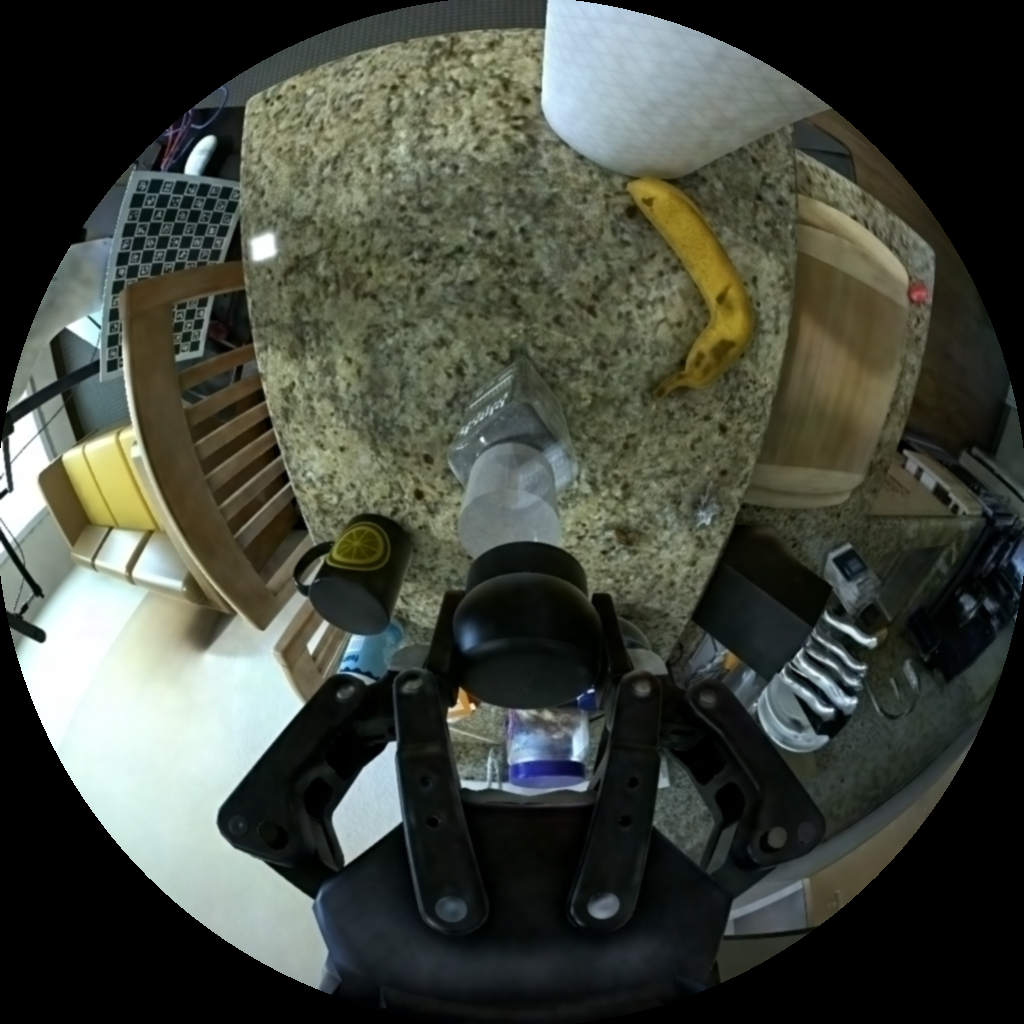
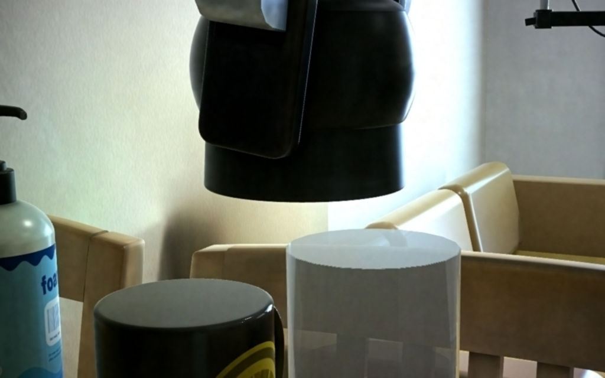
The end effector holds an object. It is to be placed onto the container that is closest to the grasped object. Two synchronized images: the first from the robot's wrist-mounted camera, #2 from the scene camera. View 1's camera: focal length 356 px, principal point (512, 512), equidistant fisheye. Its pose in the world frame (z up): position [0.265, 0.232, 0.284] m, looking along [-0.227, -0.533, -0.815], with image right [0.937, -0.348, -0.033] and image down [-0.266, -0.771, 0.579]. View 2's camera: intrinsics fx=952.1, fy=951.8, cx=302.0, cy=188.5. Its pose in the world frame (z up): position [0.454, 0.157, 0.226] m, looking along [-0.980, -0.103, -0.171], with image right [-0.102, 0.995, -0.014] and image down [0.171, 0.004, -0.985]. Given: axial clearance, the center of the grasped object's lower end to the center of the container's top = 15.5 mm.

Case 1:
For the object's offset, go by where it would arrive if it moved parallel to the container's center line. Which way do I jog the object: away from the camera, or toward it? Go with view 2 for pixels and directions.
away
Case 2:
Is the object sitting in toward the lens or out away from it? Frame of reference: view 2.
in
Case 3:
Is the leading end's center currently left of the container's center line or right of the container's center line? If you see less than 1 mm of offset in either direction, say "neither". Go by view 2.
left
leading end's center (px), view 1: (526, 587)
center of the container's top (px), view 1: (509, 533)
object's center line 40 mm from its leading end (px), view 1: (525, 677)
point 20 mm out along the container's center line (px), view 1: (506, 568)
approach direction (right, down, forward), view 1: [0.03, -0.58, 0.81]
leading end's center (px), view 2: (304, 184)
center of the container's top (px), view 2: (372, 246)
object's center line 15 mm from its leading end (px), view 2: (304, 121)
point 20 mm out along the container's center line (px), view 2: (372, 164)
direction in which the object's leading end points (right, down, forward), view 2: [0.00, 0.99, 0.17]
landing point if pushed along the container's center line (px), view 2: (305, 247)
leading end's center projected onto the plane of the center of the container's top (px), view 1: (526, 560)
